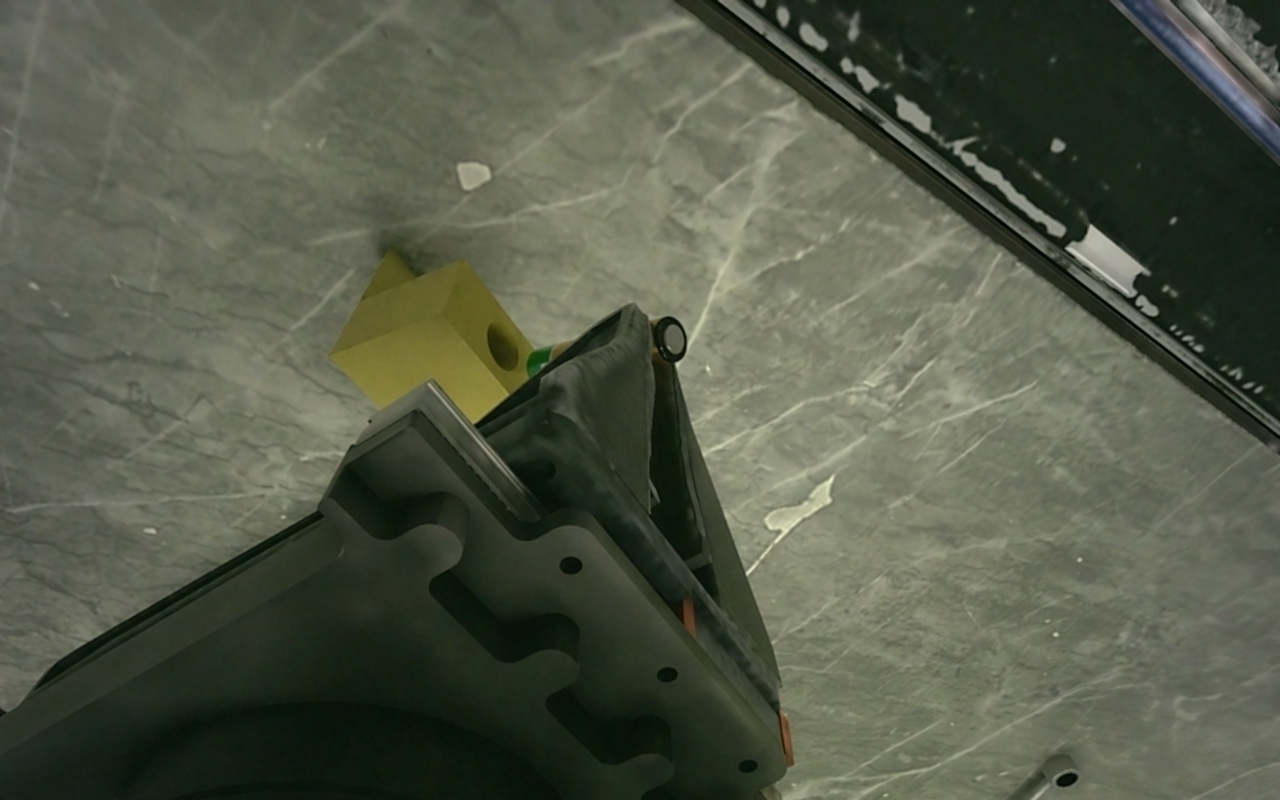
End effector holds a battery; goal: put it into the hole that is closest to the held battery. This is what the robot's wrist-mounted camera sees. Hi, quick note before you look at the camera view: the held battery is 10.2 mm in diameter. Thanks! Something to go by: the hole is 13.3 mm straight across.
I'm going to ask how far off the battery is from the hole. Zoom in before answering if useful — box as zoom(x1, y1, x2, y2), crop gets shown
zoom(460, 250, 650, 440)
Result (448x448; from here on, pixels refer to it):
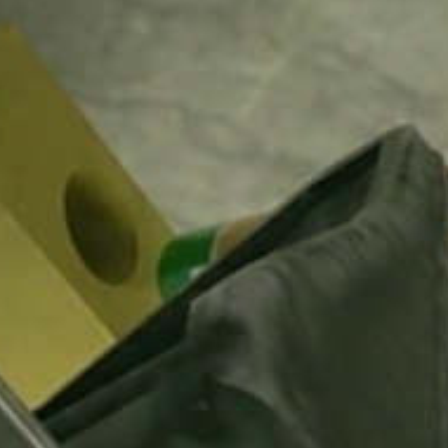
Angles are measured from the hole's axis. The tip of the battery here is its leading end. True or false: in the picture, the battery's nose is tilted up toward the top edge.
True
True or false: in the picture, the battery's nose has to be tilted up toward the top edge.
False
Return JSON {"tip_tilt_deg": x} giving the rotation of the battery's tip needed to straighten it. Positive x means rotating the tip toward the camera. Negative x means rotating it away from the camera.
{"tip_tilt_deg": 19}
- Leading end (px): (184, 282)
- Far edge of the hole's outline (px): (132, 218)
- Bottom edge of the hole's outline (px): (122, 286)
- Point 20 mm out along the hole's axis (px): (259, 172)
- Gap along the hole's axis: 8 mm
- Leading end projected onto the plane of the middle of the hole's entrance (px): (124, 301)
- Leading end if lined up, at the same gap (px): (161, 206)
